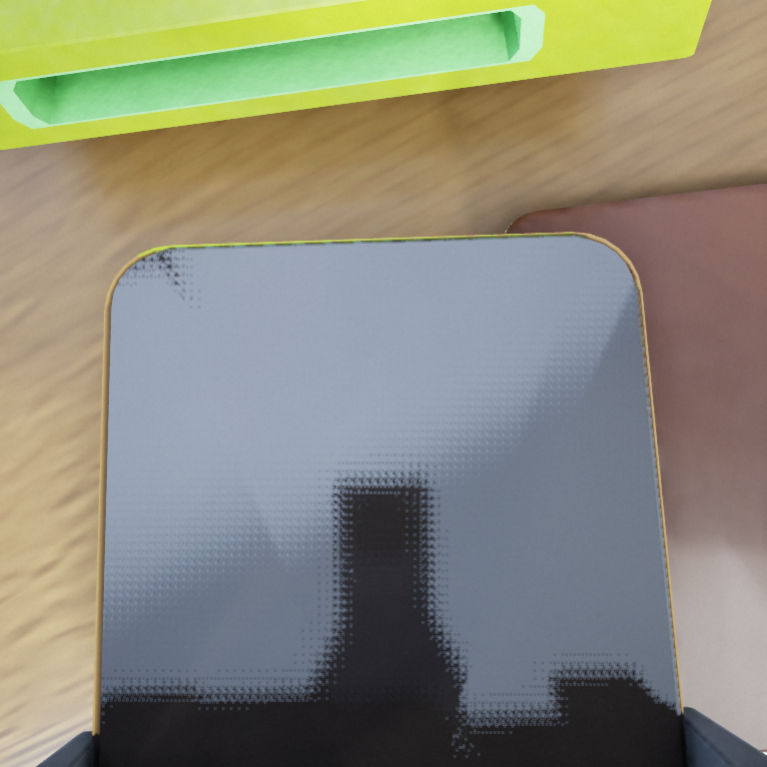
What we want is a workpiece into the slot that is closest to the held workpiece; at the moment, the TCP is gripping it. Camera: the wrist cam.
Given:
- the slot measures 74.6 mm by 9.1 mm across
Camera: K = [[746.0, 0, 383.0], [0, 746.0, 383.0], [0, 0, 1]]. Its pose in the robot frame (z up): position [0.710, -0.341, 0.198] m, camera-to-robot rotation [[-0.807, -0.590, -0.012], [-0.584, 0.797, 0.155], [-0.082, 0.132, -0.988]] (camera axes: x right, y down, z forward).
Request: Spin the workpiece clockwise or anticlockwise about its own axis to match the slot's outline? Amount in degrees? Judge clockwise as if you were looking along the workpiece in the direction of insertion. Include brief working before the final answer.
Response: Across its leading end, its midline runs from (141, 253) to (601, 237)
Matched to the slot, that would run from (151, 262) to (607, 227)
So it's rolled about 7° clockwise
Final answer: 7 degrees anticlockwise

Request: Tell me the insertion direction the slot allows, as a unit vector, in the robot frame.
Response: [0.58, -0.64, -0.49]

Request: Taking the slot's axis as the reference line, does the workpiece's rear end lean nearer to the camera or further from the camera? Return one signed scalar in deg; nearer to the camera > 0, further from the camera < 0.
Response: -13

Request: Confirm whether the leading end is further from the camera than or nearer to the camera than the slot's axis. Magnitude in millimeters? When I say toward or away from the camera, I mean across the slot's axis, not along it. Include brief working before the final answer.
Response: Leading end at (372, 245), slot at (264, 71)
Gap along the axis ≈ 26.1 mm
Pushed straight in, it lands at (364, 103)
Its miss has a component of 31.3 px further from the camera
Scale that way ≈ 4.94 px/mm
Offset = 31.3 / 4.94 = 6.3 mm
Final answer: 6.3 mm further

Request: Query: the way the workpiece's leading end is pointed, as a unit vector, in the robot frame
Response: [0.61, -0.74, -0.29]

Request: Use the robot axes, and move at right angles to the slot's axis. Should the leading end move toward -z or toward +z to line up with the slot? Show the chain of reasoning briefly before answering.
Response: Move to the right ≈ -14.9 mm, along [-0.79, -0.59, -0.16]
Move further from the camera ≈ -6.4 mm, along [-0.19, 0.49, -0.85]
z: -14.9 × -0.16 + -6.4 × -0.85 = 7.8 mm
Final answer: +z

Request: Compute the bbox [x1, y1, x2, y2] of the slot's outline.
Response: [14, 15, 521, 120]

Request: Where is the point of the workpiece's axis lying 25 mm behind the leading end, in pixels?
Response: (378, 418)

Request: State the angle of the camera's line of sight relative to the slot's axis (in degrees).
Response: 45

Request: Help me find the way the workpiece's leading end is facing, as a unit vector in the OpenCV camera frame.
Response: [-0.04, -0.98, 0.17]

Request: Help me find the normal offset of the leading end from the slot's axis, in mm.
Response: 16.2
